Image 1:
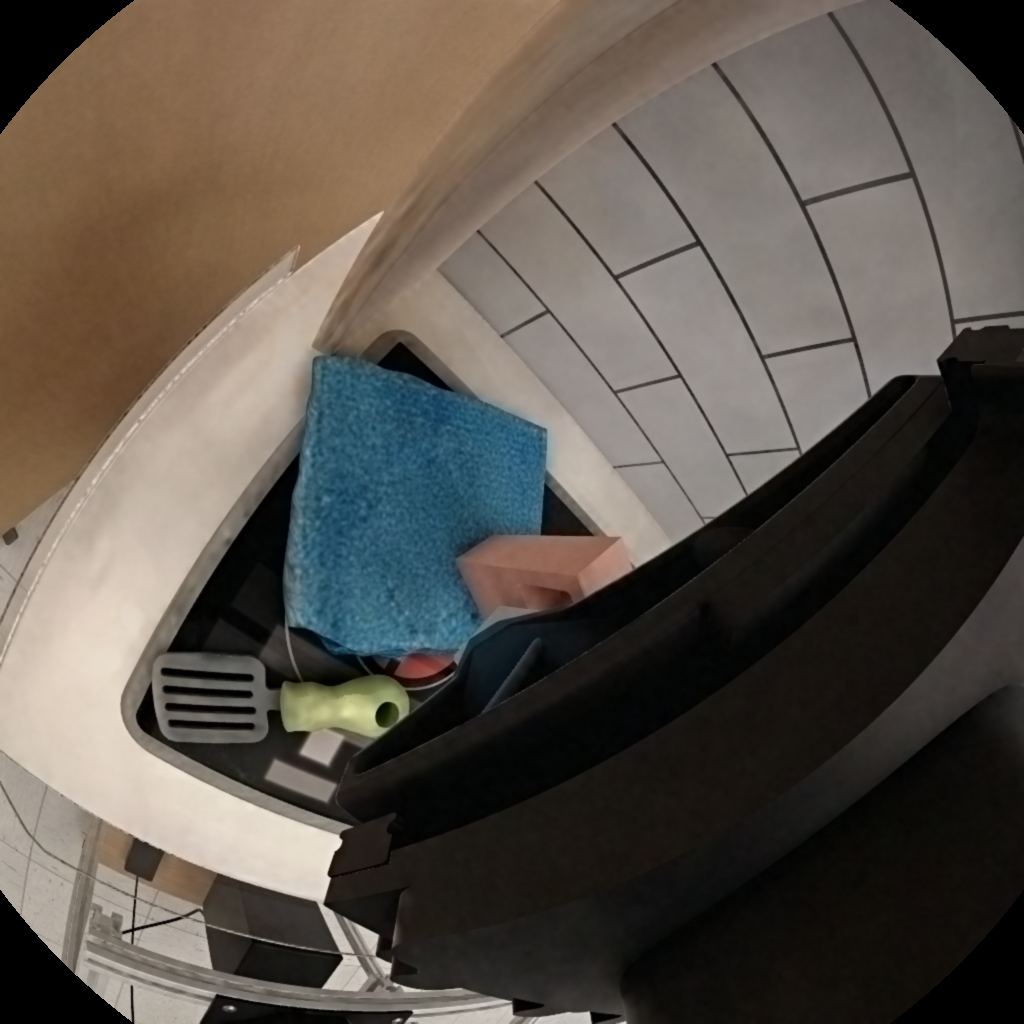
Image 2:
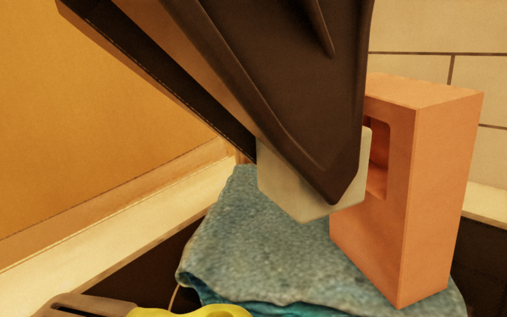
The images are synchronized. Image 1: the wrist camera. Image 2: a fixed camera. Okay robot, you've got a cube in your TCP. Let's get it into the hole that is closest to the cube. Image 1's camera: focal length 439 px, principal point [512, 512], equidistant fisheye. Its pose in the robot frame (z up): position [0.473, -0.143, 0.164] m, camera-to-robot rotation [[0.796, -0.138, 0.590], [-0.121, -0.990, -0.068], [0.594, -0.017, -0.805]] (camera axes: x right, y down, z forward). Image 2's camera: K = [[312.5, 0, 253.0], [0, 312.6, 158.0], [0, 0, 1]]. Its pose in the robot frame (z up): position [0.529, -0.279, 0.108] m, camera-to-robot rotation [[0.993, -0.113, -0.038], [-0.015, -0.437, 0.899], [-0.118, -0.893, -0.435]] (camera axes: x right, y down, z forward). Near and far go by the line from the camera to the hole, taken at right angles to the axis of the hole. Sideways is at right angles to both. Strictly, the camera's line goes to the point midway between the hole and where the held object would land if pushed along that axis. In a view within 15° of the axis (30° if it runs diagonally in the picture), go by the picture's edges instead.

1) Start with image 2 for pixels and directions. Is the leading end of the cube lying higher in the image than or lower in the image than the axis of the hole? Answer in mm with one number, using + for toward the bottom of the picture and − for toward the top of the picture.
-0.6
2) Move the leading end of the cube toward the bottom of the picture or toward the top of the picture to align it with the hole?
down
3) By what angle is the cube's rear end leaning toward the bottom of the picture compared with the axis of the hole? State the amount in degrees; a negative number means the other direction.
-1
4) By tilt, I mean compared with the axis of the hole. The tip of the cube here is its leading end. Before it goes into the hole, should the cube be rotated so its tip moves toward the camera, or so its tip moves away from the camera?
It should be rotated so its tip moves toward the camera.
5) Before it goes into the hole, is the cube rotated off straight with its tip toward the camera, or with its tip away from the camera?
It's rotated with its tip away from the camera.
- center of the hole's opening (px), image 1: [555, 621]
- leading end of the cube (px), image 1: [542, 634]
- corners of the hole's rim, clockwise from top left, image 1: [515, 582], [568, 590], [596, 661], [544, 645]
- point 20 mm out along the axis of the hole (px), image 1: [509, 659]
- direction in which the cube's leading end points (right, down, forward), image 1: [0.58, -0.57, 0.58]
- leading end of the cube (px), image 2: [340, 153]
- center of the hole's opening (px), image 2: [358, 150]
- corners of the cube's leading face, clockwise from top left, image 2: [317, 109], [376, 128], [366, 202], [314, 172]
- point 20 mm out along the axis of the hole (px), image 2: [303, 166]
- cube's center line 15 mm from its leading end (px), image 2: [301, 163]
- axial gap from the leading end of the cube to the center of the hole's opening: 6.8 mm
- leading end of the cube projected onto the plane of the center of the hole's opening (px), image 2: [359, 148]
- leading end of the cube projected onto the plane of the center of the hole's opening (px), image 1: [556, 621]
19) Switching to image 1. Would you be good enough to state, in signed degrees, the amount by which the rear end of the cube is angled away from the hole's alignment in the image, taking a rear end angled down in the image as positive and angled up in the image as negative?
+11°
